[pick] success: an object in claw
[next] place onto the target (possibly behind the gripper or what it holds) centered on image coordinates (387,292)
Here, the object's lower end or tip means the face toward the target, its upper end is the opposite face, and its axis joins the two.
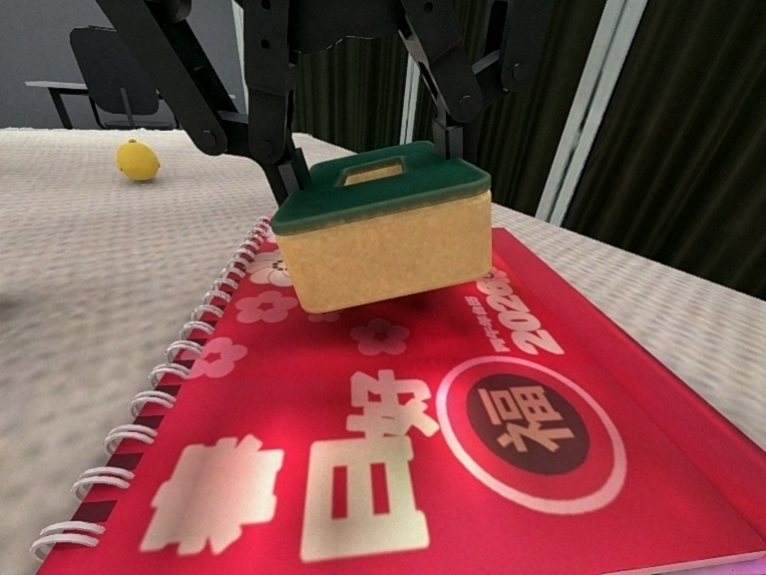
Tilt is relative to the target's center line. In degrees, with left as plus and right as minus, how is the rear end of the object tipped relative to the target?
+14°

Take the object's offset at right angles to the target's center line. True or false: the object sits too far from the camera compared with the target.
True

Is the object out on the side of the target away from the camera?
Yes

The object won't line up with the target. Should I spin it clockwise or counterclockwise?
Spin it 2° counterclockwise.

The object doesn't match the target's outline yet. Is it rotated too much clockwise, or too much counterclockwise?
It's rotated too much clockwise.

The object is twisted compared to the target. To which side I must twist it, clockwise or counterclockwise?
Counterclockwise

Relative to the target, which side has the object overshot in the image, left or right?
Left
